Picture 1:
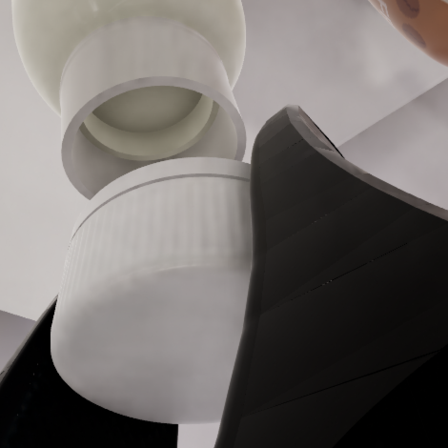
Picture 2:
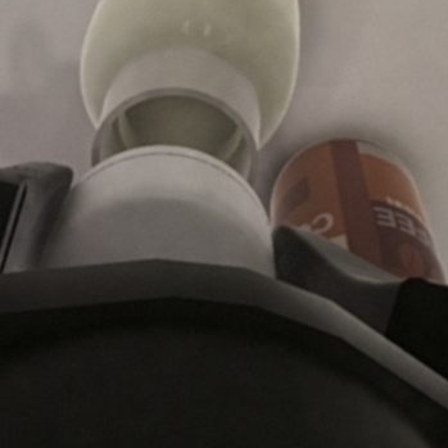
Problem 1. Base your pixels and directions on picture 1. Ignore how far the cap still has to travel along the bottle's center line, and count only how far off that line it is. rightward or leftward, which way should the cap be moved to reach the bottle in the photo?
leftward
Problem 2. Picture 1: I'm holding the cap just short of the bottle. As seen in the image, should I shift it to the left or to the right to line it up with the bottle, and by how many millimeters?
To the left, 3 mm
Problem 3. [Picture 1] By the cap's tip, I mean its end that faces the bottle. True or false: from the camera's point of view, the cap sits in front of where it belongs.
False
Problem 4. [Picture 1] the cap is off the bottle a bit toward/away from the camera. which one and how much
away, 3 mm
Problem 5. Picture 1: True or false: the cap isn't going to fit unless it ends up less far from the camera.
True
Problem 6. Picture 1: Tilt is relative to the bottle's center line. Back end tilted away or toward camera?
toward
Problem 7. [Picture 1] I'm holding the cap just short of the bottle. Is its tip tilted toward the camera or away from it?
Away from the camera.
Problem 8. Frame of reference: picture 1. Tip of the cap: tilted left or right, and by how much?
Right by 8°
